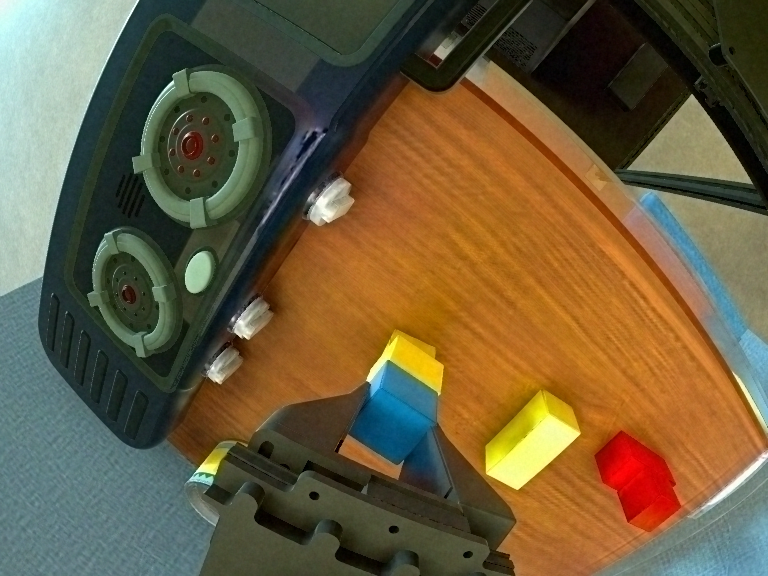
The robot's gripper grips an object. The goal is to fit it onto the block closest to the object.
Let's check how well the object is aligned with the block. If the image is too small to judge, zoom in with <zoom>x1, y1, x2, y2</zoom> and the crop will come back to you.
<zoom>300, 320, 470, 490</zoom>
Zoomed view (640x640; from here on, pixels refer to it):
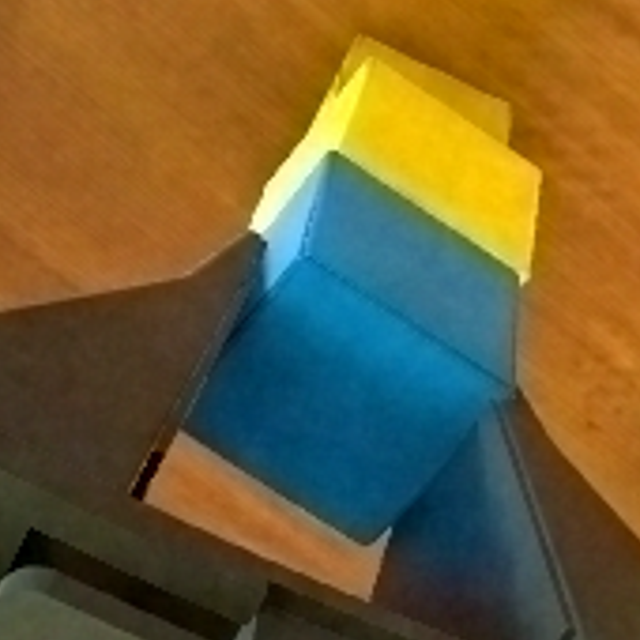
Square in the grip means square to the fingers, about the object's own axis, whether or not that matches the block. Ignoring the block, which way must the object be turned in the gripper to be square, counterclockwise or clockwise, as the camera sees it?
It must be turned counterclockwise in the gripper.
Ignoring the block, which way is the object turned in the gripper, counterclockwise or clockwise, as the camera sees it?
It's turned clockwise in the gripper.
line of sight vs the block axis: 35°
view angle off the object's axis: 29°
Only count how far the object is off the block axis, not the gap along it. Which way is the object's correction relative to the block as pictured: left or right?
Right
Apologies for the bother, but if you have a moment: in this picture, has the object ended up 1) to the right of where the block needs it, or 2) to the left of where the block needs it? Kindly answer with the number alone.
2
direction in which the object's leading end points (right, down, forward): [0.14, -0.22, 0.97]
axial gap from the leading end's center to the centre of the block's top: 2.9 mm
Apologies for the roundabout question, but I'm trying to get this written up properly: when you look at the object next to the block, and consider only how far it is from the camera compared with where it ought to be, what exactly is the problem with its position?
It's too close to the camera
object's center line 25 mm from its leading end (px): [338, 390]
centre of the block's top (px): [370, 287]
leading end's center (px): [363, 287]
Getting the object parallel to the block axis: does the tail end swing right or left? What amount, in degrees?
left, 2°
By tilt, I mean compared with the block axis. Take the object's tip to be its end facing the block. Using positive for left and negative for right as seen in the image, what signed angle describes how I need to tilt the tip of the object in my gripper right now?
-2°
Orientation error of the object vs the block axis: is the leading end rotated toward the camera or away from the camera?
away
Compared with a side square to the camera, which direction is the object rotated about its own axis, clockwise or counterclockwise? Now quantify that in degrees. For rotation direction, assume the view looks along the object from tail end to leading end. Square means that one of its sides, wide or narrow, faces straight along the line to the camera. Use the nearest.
clockwise, 24°
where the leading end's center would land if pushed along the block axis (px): [366, 274]
